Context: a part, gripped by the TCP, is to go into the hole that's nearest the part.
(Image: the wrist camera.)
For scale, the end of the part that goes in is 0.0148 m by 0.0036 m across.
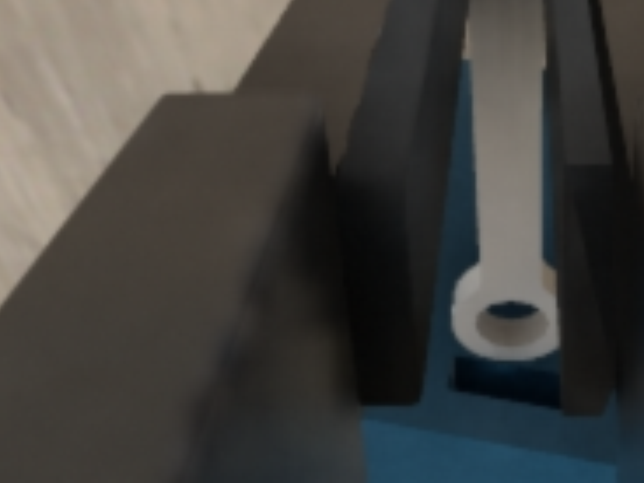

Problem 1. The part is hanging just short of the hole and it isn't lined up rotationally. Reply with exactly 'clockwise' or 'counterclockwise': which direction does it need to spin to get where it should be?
clockwise
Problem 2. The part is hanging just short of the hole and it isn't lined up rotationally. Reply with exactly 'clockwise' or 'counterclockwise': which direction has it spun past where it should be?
counterclockwise
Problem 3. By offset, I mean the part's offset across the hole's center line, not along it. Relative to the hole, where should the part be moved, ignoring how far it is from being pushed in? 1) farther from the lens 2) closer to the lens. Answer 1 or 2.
2
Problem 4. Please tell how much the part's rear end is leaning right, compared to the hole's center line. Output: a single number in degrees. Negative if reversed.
-1
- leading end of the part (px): (512, 346)
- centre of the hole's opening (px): (508, 382)
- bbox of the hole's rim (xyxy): [445, 355, 570, 411]
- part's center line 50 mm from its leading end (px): (504, 43)
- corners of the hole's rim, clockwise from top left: (454, 355), (570, 375), (567, 411), (445, 389)
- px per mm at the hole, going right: 7.8
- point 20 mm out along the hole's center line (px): (508, 278)
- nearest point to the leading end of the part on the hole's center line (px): (508, 368)
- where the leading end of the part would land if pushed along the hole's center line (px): (512, 360)
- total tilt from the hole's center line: 1°
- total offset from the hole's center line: 2.8 mm
